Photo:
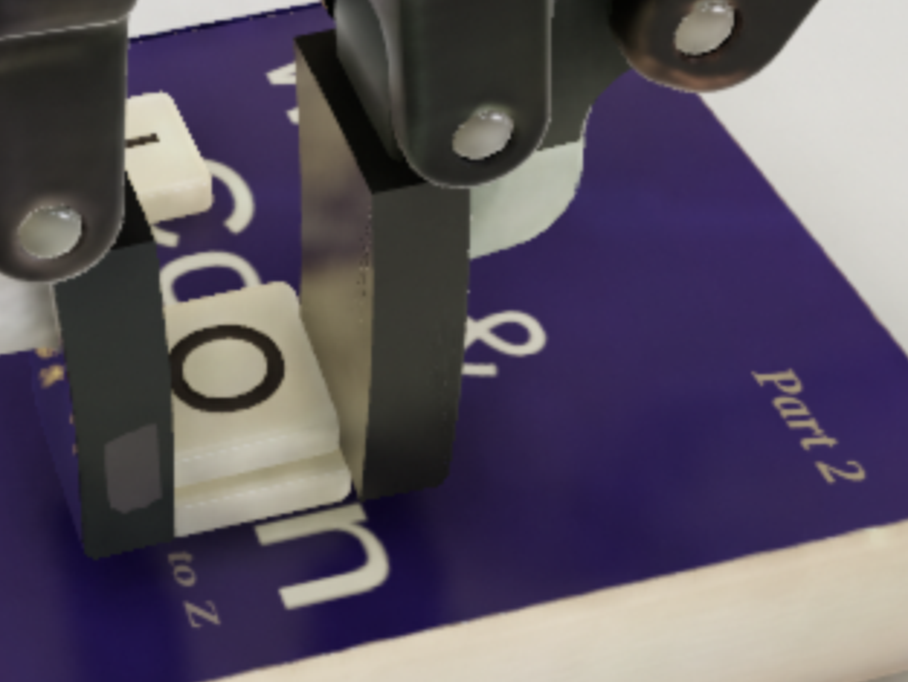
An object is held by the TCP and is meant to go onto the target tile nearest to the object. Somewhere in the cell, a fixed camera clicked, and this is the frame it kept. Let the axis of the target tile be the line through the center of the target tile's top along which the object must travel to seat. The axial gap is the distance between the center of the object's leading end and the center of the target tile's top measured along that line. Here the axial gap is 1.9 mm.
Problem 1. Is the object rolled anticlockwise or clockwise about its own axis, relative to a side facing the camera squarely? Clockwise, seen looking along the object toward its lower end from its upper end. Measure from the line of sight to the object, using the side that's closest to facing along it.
Anticlockwise
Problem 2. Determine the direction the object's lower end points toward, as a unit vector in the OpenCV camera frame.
[0.05, 0.61, 0.79]
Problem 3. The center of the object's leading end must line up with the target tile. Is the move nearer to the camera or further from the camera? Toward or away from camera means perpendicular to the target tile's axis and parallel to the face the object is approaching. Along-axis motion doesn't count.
Nearer
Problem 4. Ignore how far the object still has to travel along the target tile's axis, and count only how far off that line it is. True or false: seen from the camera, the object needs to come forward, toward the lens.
True
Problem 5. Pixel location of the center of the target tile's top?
[231, 421]
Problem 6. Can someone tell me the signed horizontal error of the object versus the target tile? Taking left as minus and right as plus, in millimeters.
-1 mm
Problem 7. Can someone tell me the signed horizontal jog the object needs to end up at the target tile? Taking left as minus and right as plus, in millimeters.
+1 mm
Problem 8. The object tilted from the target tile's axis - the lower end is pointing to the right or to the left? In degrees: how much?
Left, 2°
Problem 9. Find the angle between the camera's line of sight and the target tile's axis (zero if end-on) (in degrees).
45°
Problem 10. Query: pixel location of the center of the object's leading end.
[224, 394]
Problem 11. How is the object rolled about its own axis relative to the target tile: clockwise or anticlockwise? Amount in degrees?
0°
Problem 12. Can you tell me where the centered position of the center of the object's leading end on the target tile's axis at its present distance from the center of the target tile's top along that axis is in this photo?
[231, 407]
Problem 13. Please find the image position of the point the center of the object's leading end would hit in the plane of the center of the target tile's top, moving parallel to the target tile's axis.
[224, 408]
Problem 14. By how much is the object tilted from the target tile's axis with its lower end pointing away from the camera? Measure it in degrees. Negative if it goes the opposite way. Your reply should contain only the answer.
9
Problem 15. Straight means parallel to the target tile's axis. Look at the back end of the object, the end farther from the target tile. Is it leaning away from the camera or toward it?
Toward it
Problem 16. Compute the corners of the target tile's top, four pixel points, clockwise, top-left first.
[113, 377], [297, 338], [356, 468], [160, 511]
